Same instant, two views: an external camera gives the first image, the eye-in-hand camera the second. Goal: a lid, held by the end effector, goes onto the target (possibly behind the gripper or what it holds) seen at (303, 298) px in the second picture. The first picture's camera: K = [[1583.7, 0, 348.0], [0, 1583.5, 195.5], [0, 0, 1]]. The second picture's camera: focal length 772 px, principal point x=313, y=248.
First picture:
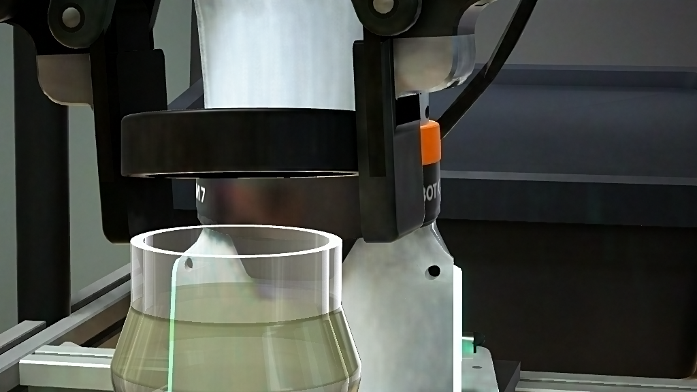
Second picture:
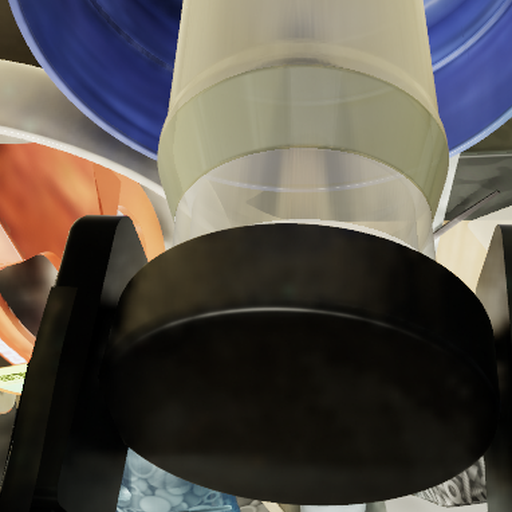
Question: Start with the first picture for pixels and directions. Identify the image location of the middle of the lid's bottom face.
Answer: x=251, y=175
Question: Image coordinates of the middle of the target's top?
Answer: x=236, y=240
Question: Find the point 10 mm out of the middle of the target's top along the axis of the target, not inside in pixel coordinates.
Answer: x=236, y=187
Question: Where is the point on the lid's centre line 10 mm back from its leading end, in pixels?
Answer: x=250, y=123
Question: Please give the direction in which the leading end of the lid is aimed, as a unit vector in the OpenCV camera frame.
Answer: [0.01, 1.00, -0.01]
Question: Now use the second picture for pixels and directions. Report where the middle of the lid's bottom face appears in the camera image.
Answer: x=303, y=349
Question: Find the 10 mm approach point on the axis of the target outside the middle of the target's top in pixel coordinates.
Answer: x=303, y=359
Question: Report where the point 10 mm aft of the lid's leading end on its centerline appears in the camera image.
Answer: x=297, y=416
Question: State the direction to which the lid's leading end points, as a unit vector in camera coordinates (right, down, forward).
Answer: [0.06, -0.75, 0.66]
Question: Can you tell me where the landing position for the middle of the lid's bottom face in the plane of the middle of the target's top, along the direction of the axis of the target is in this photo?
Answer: x=303, y=274
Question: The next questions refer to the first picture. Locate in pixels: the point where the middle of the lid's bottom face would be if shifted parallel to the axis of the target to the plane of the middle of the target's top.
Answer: x=251, y=235
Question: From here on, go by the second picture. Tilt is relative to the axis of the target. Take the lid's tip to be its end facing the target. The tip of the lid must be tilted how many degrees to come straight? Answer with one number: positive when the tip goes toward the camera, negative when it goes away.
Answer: +7°
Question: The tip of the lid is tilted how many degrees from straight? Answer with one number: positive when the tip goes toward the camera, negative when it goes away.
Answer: -7°
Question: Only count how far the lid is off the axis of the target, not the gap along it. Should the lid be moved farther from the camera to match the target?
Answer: Yes
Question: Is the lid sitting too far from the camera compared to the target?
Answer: No
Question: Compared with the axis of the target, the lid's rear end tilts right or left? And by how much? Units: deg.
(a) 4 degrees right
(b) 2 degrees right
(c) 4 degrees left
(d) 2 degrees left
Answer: c
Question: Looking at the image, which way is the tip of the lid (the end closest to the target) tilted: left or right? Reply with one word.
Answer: right
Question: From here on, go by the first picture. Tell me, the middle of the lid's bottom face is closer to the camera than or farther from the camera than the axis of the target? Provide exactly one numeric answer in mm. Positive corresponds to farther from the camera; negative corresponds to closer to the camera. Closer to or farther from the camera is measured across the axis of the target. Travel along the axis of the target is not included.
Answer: 6.2
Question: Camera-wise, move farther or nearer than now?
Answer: Nearer
